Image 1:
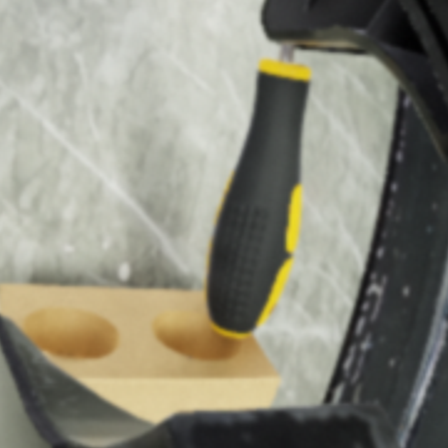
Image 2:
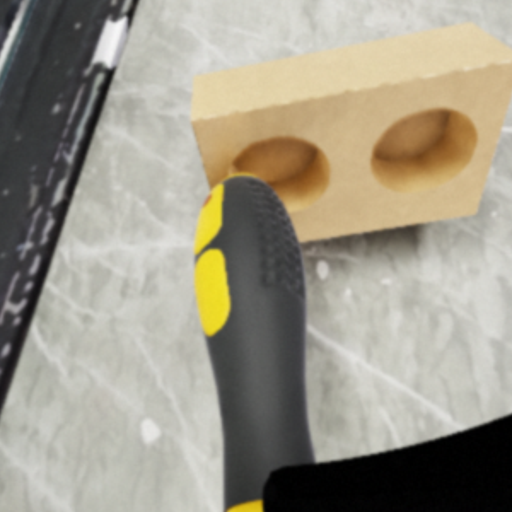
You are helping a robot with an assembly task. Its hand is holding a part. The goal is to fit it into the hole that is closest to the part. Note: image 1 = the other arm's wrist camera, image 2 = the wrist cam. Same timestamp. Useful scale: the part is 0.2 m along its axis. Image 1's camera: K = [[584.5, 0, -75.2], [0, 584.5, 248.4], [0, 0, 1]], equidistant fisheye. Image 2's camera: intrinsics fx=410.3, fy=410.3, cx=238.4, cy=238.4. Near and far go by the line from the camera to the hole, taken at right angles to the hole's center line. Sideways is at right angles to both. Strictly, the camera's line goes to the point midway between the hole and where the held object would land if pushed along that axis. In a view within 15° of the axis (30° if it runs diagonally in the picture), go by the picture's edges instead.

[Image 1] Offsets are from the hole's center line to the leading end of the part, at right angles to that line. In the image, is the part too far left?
No

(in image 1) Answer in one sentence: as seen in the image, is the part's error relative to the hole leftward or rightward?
Its error is rightward.

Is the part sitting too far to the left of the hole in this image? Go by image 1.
No
